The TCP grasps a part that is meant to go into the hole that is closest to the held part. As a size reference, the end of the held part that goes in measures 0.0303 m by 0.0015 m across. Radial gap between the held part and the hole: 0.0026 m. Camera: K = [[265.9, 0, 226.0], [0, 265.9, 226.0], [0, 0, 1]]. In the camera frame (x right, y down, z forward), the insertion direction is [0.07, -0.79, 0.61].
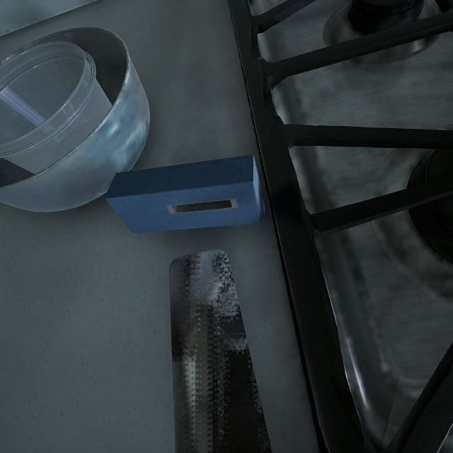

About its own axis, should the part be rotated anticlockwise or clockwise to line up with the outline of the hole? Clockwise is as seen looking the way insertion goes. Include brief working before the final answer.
Across its leading end, its midline runs from (174, 257) to (221, 248)
Matched to the hole, that would run from (175, 259) to (220, 246)
So it's rolled about 8° clockwise
=> Anticlockwise
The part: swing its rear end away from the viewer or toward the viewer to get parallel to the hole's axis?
Away
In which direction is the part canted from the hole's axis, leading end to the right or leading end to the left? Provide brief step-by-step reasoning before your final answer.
Leading end at (197, 253)
50 mm back along its center line: (211, 357)
If it were straight, that would be at (180, 359)
The difference has a component of 29.9 px to the right
At about 2.51 px/mm, that's 29.9 / 2.51 = 11.9 mm
Its rear end leans asin(11.9 / 50) = 14° that way, so its leading end points to the left
=> Left
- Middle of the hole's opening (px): (201, 206)
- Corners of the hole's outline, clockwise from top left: (171, 205), (230, 199), (232, 207), (175, 213)
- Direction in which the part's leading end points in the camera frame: [-0.17, -0.77, 0.61]
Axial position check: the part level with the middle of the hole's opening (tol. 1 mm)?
No
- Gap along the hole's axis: 32.1 mm
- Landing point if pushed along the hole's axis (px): (205, 206)
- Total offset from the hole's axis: 2.1 mm
